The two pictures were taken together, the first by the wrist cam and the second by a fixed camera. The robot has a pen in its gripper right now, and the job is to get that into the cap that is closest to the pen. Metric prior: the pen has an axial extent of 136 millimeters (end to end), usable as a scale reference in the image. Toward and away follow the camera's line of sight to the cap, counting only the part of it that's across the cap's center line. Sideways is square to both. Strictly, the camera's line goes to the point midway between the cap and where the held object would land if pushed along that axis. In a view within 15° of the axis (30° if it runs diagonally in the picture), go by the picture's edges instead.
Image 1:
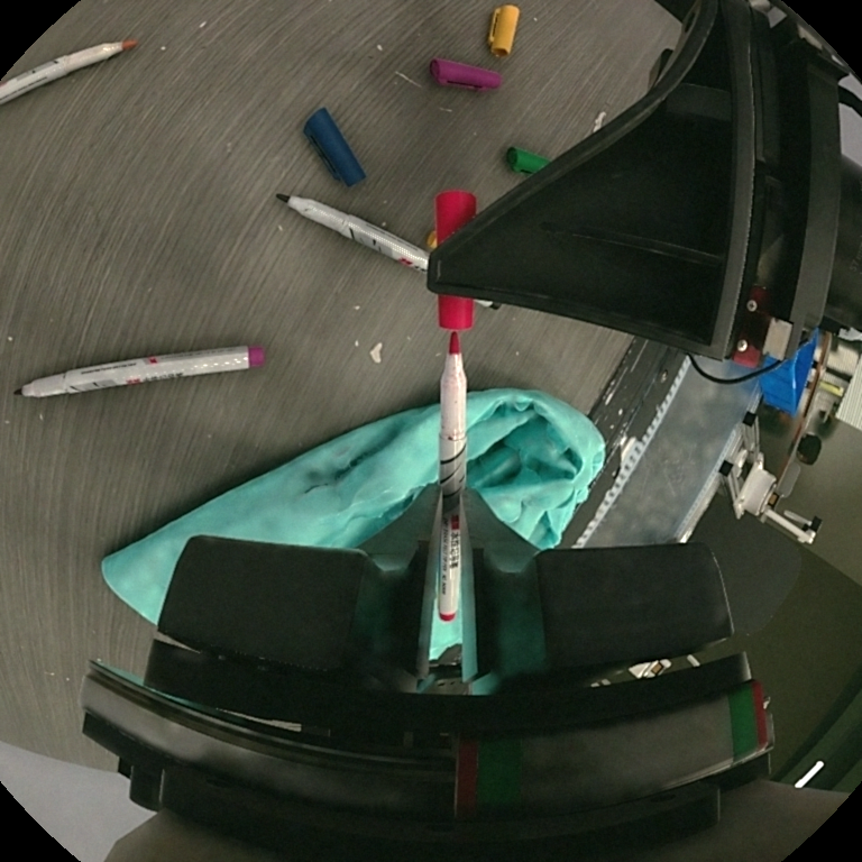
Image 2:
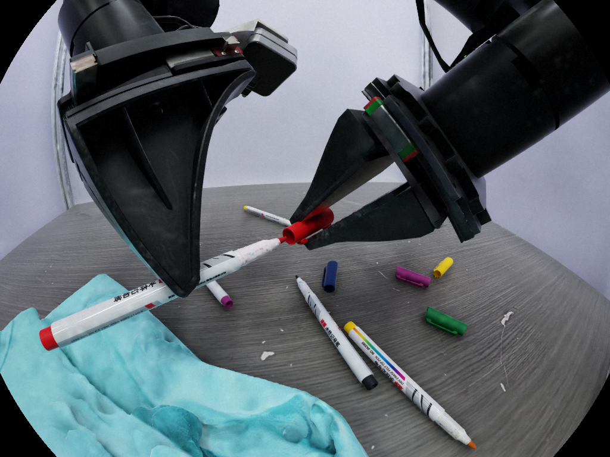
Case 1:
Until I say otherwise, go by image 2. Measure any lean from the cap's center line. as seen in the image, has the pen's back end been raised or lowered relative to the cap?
it's been raised.
